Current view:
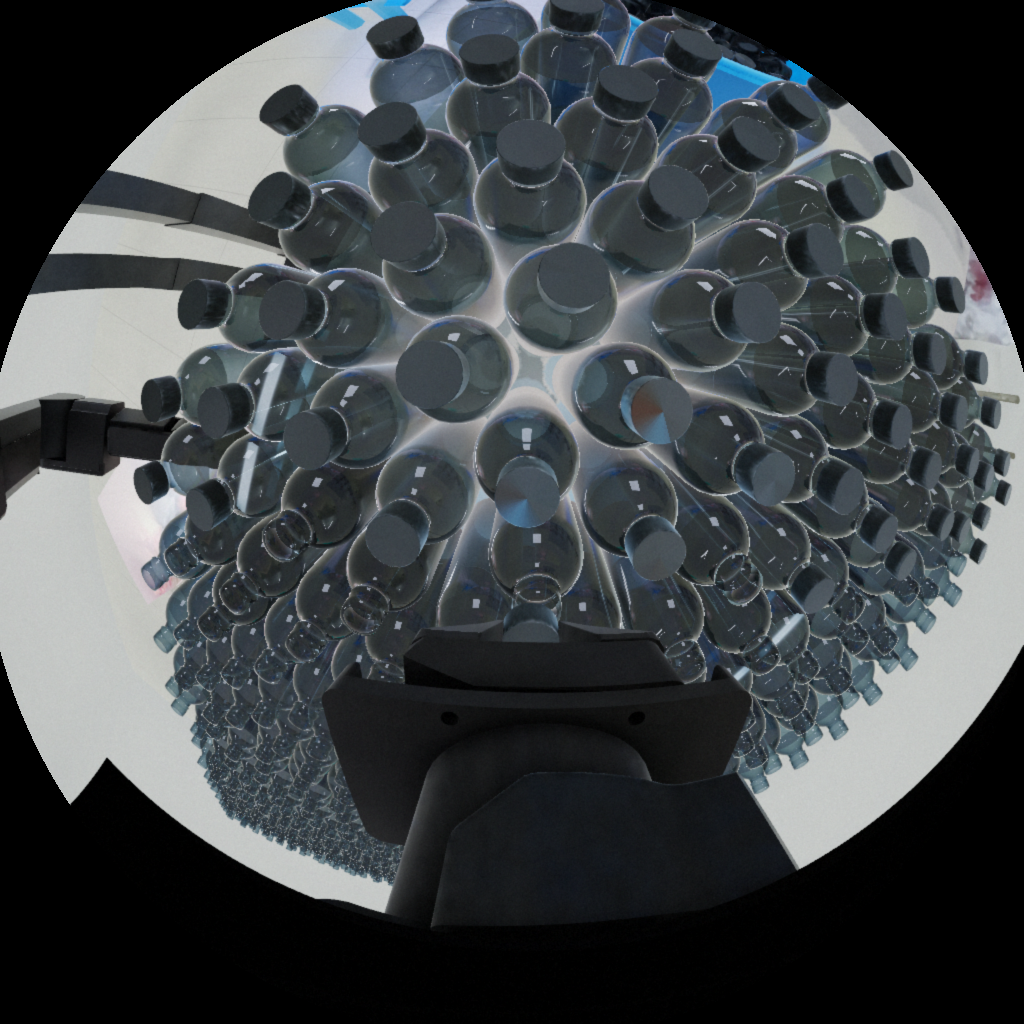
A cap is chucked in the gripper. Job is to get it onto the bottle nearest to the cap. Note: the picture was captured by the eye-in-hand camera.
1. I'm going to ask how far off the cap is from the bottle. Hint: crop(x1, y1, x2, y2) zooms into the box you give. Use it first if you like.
crop(450, 550, 580, 680)
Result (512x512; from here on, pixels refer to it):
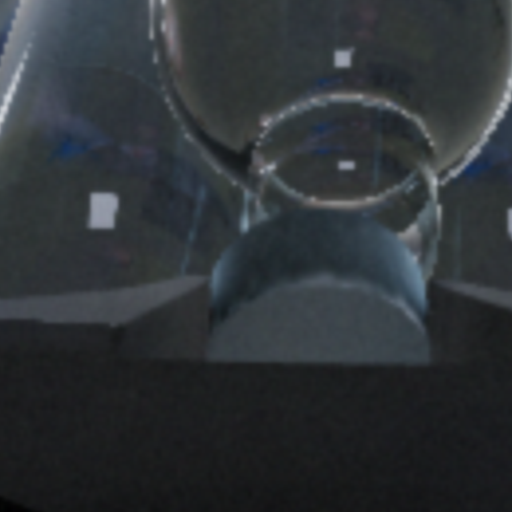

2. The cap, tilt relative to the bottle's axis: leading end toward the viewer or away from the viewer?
away

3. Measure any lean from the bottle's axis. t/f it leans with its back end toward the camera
true

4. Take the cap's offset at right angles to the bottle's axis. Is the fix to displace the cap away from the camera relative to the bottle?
No

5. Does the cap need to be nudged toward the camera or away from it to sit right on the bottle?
Toward it

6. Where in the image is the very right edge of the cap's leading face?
[424, 294]

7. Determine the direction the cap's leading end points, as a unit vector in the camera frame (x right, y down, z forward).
[0.03, -0.29, 0.96]

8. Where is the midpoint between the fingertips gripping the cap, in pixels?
[317, 329]

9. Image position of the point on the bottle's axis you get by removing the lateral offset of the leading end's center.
[346, 275]

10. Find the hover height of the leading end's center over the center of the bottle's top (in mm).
4.9

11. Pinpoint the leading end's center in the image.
[316, 298]

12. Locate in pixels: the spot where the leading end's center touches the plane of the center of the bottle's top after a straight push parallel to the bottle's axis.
[316, 274]

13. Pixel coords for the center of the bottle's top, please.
[346, 250]
